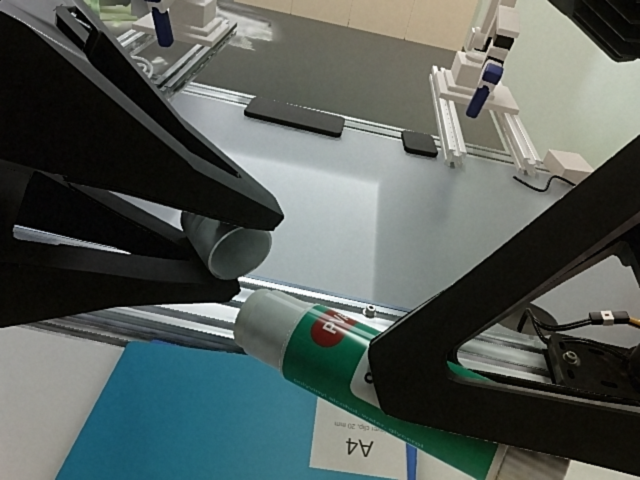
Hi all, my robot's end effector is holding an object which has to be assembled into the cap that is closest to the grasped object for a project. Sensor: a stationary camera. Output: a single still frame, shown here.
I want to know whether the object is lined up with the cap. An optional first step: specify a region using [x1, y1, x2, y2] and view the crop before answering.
[40, 90, 430, 480]
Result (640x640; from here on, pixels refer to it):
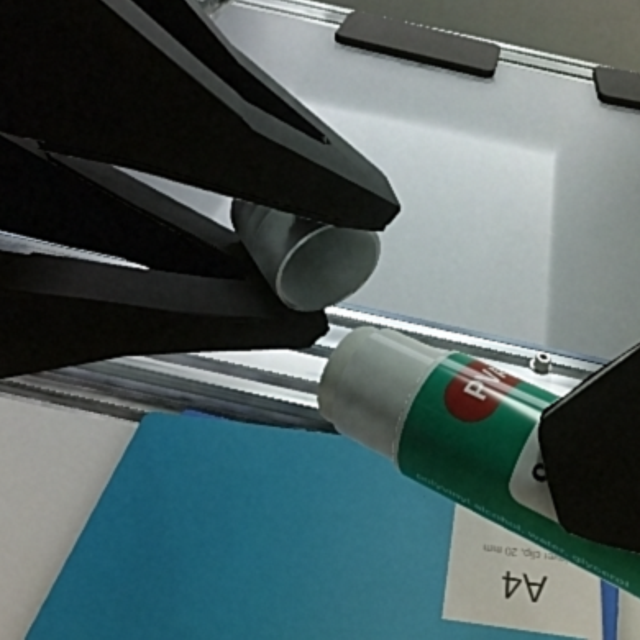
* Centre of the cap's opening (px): x=329, y=267
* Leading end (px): x=346, y=371
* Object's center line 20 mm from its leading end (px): x=457, y=424
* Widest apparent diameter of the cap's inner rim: 107 px
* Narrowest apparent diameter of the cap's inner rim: 68 px
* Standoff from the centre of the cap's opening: 19.0 mm
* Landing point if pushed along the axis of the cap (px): x=294, y=292
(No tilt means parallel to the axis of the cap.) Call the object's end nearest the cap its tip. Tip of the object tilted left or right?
Left
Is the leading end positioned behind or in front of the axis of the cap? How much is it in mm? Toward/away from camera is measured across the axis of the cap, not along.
Behind, 0.3 mm
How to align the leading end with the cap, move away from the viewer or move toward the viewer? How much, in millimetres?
Toward, 0.3 mm
